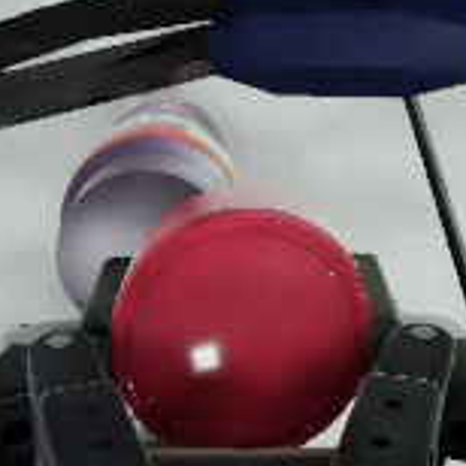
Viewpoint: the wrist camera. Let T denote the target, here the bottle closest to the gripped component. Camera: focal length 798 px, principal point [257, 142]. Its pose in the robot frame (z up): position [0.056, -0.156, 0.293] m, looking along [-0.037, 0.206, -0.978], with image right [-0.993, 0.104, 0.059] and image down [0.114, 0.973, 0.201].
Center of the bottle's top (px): [144, 256]
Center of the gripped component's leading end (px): [240, 297]
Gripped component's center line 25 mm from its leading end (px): [242, 339]
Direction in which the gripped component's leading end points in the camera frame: [-0.03, -0.13, 0.99]
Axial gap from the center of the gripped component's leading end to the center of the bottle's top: 14.2 mm
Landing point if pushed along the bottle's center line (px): [238, 274]
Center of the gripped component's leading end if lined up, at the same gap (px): [139, 278]

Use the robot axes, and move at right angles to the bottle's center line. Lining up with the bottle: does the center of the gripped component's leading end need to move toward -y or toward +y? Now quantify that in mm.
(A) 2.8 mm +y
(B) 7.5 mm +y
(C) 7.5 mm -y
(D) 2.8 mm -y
C

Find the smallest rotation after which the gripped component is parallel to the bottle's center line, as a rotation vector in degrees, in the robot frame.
[-4, -1, 0]

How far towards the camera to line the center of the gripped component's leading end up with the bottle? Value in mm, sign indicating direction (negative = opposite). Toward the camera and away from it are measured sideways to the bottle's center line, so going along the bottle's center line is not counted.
3.6

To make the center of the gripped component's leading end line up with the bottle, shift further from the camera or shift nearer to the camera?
Nearer

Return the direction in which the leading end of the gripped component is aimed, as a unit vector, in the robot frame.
[-0.02, 0.08, -1.00]

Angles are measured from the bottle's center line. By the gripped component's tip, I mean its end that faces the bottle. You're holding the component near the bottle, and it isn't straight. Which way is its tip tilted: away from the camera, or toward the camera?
away

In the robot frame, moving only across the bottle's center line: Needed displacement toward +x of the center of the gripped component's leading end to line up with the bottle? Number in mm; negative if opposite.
21.6

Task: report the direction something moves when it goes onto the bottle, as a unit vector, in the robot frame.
[0.00, 0.00, -1.00]

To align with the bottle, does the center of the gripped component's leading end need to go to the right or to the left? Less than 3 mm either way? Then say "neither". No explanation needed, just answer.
Left

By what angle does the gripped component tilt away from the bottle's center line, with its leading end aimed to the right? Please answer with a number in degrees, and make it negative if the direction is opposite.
2
